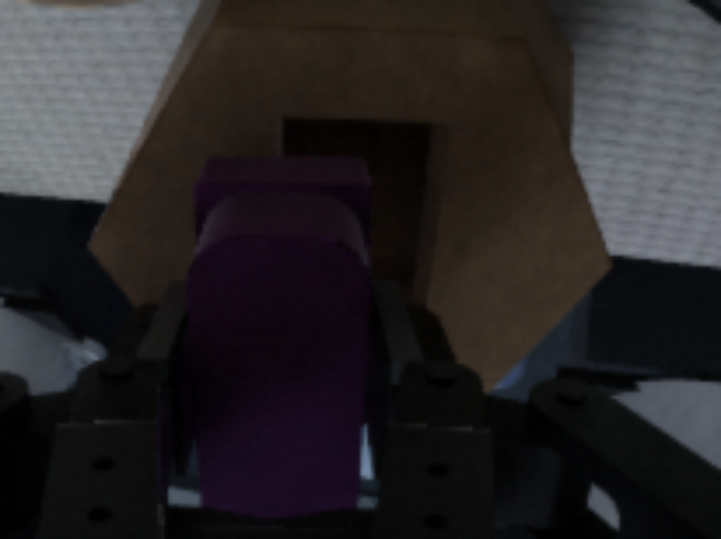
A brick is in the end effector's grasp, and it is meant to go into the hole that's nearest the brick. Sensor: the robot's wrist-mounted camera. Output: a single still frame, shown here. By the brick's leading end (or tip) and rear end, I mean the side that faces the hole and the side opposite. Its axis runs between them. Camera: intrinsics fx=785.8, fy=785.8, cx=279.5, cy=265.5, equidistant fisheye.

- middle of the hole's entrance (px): (355, 257)
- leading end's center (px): (284, 303)
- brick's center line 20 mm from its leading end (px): (282, 350)
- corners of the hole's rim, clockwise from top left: (277, 116), (451, 124), (416, 371), (275, 366)
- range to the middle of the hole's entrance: 17.7 cm
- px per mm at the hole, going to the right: 4.4
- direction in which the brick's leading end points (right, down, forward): [0.03, -0.39, 0.92]
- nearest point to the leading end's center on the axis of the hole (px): (357, 304)
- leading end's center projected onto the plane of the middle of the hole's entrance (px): (288, 256)

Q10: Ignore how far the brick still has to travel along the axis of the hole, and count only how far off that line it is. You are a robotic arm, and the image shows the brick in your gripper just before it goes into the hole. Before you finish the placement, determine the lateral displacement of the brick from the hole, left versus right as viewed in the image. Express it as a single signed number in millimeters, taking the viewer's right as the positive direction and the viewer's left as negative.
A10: -15.0 mm

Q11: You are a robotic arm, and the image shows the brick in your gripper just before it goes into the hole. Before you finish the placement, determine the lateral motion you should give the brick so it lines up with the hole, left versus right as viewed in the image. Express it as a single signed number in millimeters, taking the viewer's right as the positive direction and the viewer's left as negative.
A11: +15.0 mm

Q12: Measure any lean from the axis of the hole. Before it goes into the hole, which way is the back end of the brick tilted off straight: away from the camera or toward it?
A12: The back end is tilted 11° toward the camera.

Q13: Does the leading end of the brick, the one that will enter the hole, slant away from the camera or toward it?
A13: away

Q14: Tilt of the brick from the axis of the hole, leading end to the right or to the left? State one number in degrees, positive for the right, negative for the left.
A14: -1
